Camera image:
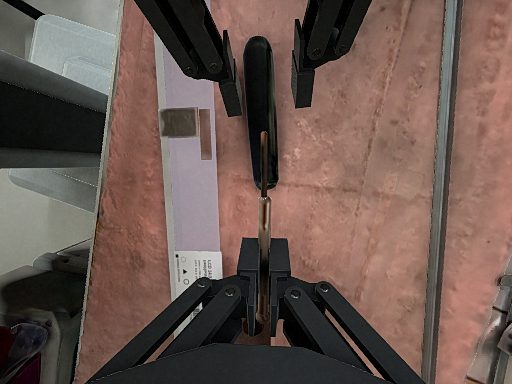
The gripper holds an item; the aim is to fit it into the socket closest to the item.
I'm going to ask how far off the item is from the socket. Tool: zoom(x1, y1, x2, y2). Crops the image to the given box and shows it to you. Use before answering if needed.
zoom(230, 260, 330, 360)
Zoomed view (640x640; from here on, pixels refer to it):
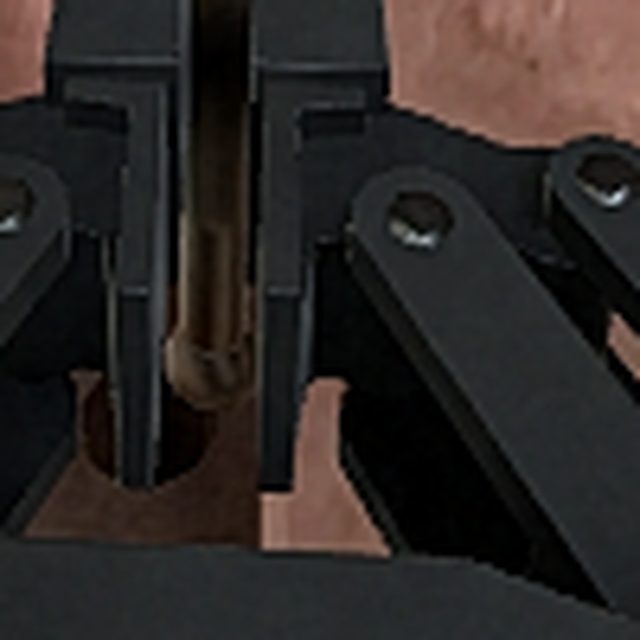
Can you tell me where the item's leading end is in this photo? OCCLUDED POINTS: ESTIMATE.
[215, 369]
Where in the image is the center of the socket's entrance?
[147, 419]
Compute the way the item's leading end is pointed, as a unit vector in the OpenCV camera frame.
[0.01, 0.90, 0.43]
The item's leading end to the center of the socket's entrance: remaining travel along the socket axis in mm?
5.7 mm
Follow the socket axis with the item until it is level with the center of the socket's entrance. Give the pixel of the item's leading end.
[220, 420]
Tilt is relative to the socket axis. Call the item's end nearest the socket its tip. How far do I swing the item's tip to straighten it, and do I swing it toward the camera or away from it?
3°, toward the camera
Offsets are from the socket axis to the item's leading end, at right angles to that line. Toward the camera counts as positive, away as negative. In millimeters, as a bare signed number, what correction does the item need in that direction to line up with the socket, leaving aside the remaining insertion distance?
-0.9
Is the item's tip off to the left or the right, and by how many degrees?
The left, 4°
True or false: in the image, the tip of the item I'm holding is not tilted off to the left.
False
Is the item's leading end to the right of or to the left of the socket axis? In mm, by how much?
right, 5.9 mm
